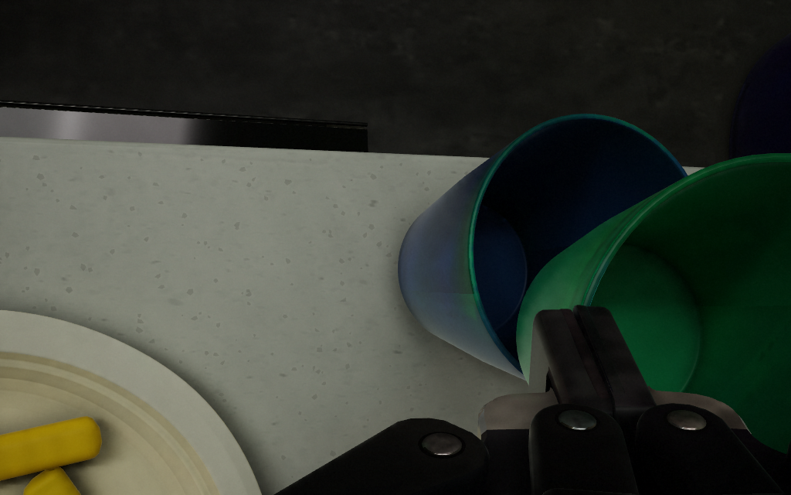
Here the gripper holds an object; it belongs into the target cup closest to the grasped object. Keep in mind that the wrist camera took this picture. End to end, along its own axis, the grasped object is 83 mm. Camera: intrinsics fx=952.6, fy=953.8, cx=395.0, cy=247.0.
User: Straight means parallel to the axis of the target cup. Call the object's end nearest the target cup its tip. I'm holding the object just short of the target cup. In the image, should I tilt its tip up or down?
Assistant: Down
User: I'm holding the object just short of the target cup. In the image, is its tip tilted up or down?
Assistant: Up
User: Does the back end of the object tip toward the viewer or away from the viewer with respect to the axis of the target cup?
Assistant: Toward
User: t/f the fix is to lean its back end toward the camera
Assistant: false
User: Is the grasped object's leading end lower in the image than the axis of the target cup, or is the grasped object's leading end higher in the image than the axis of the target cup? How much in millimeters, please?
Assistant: Lower, 21 mm
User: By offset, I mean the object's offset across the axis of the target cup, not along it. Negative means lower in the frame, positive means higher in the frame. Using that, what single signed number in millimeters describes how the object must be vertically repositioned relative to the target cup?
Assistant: +21 mm
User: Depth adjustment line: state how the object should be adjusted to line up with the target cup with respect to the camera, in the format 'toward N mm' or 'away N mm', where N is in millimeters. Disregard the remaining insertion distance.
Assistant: away 3 mm
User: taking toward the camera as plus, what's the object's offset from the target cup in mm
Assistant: +3 mm
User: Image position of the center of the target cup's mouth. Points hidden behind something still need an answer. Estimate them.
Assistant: (598, 255)
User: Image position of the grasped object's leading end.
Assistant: (610, 335)
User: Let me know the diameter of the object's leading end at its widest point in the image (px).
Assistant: 197 px
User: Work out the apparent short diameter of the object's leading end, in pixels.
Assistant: 186 px
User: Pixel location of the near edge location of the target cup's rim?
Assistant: (473, 258)
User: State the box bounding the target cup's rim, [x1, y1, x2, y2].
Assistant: [473, 119, 710, 396]
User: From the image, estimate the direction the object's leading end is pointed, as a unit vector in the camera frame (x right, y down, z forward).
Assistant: [-0.15, 0.00, 0.99]
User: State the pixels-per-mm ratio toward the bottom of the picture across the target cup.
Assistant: 3.7
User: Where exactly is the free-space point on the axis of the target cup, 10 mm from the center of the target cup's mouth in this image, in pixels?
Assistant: (619, 253)
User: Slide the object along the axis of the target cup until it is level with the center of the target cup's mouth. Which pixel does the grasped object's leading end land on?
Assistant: (592, 334)
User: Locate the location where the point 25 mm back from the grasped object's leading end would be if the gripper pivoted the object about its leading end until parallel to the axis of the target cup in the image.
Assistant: (671, 336)
